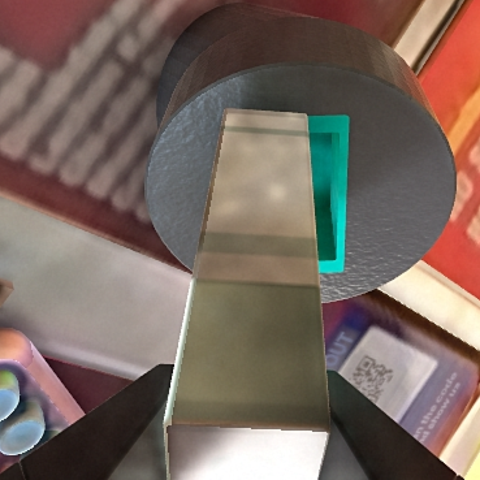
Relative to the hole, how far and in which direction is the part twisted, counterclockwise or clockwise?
It's twisted 7° clockwise.
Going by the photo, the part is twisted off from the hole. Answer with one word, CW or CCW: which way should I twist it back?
CCW
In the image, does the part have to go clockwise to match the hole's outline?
No.
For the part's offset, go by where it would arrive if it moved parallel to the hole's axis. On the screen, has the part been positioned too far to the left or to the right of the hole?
It has been positioned too far to the left.
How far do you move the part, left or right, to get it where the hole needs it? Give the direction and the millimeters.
13 mm right
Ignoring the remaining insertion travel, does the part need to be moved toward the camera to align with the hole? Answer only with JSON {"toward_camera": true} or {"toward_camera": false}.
{"toward_camera": false}
